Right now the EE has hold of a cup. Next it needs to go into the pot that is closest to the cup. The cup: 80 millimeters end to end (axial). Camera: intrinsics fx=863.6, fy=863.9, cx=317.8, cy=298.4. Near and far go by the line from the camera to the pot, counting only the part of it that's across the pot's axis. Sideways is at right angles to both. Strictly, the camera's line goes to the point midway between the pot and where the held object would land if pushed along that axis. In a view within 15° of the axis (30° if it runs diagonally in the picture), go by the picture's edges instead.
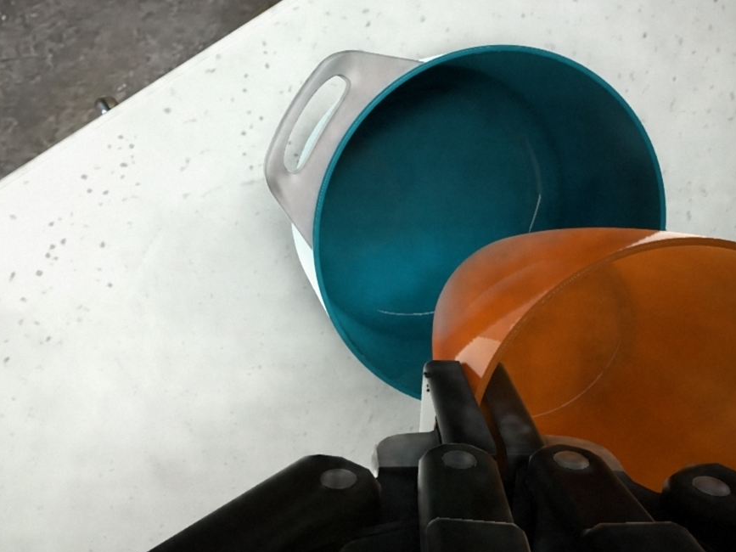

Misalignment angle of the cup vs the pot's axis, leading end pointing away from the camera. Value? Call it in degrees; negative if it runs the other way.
1
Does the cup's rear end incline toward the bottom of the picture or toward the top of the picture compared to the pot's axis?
Down
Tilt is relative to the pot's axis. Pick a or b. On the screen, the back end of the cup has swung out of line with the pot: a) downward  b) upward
a
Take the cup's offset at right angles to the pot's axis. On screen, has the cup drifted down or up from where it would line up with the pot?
Down
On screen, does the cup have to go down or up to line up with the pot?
Up
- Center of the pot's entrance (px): (495, 237)
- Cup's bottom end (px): (519, 322)
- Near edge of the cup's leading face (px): (445, 281)
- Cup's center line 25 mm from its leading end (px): (554, 351)
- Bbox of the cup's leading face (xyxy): [431, 234, 605, 406]
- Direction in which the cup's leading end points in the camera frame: [-0.13, -0.26, 0.96]
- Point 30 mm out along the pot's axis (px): (535, 255)
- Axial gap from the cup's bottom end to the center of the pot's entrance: 32.4 mm
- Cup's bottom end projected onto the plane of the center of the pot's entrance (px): (478, 295)
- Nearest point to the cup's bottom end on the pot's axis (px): (538, 257)
